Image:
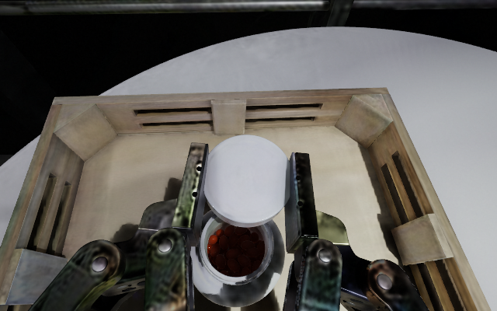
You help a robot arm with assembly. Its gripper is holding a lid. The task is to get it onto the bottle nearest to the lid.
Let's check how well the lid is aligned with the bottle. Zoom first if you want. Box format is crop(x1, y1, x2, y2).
crop(100, 61, 350, 311)
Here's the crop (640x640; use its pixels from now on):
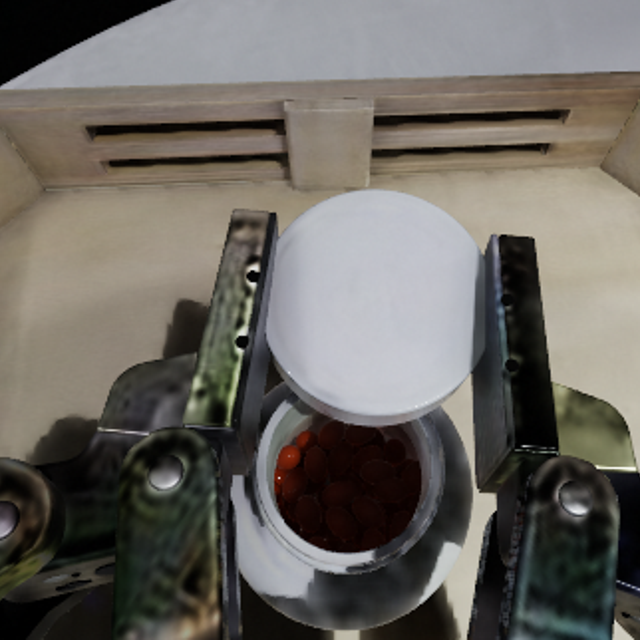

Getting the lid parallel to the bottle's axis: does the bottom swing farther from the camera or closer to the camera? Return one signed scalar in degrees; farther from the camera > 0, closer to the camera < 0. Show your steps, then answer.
If it were straight, the lid would be seen about 23° from end-on
It's seen about 17° from end-on
Its top leans 23 - 17 = 6° closer to the camera, so its bottom points farther from the camera
So: -6

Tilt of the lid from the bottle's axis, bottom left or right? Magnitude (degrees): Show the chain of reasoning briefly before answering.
Bottom at (374,313)
10 mm back along its center line: (377,297)
If it were straight, that would be at (377,291)
The difference has a component of 1.3 px right
At about 5.92 px/mm, that's 1.3 / 5.92 = 0.2 mm
Its top leans asin(0.2 / 10) = 1° that way, so its bottom points left
So: Left, 1°

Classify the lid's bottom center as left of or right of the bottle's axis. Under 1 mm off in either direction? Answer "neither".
Right

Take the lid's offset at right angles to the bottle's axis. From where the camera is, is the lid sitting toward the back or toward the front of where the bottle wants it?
back

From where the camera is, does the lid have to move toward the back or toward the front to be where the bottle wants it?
front

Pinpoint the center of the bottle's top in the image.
(349,459)

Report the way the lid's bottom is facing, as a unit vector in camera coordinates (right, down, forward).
[-0.07, 0.39, 0.92]

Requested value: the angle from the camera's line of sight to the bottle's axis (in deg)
11°

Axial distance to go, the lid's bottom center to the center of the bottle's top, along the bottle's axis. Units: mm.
Unclear from nearly end-on: probably 13 to 27 mm. A side view would settle it.

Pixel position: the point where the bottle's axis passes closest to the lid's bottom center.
(350,441)

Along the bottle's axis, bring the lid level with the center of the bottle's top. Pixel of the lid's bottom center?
(370,344)
